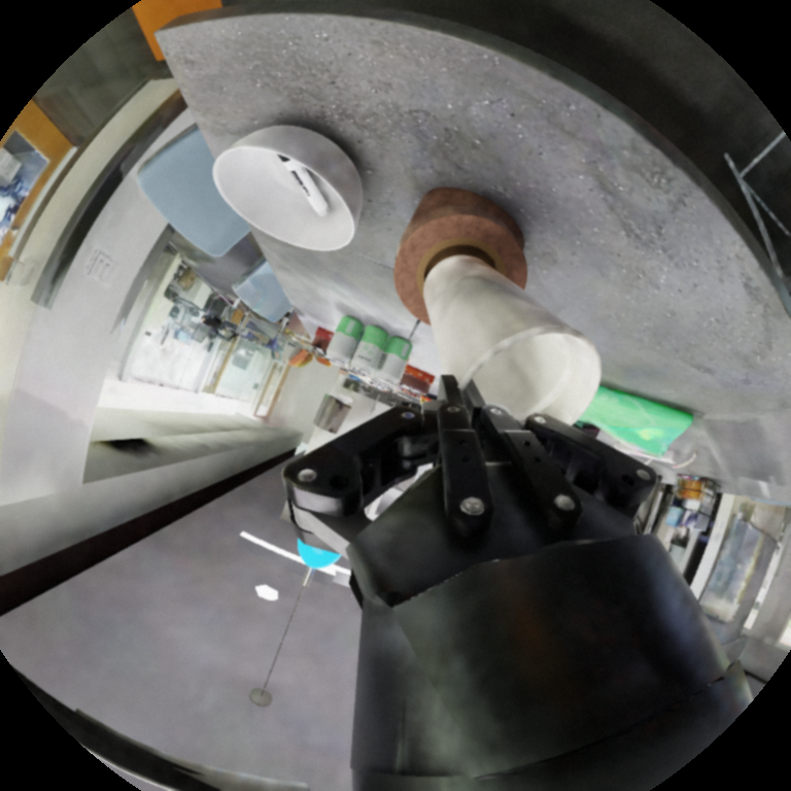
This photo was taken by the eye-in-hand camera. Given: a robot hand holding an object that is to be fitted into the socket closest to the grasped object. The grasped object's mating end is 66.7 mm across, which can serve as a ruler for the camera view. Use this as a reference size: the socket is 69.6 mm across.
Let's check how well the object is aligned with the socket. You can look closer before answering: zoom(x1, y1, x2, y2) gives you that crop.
zoom(310, 210, 610, 510)
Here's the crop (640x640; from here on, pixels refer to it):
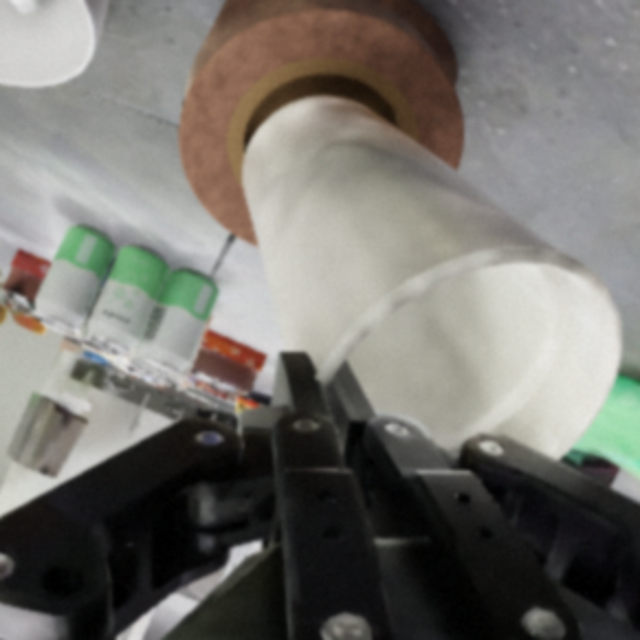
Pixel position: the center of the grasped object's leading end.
(318, 167)
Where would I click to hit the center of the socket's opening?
(323, 146)
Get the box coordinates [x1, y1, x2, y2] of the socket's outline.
[244, 73, 402, 212]
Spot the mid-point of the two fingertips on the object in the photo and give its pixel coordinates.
(307, 389)
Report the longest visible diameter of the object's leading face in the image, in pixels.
153
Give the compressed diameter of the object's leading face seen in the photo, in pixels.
136
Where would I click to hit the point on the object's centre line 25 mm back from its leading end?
(336, 193)
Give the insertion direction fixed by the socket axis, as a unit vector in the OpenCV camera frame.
[0.07, -0.75, 0.66]
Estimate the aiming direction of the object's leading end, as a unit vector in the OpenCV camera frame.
[-0.12, -0.66, 0.74]
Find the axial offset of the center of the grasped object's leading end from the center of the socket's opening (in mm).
18
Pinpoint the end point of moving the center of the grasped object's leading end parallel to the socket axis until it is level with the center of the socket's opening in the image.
(315, 147)
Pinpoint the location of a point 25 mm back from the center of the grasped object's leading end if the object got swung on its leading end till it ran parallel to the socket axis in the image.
(323, 199)
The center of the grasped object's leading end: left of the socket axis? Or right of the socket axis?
left
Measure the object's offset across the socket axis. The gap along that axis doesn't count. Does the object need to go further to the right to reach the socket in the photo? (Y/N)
Y
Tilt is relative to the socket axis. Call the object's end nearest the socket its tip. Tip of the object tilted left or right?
Left
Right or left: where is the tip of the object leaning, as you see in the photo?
left
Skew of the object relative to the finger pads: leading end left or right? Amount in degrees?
8° left
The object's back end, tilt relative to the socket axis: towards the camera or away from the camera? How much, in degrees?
4° towards
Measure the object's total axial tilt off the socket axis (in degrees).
13
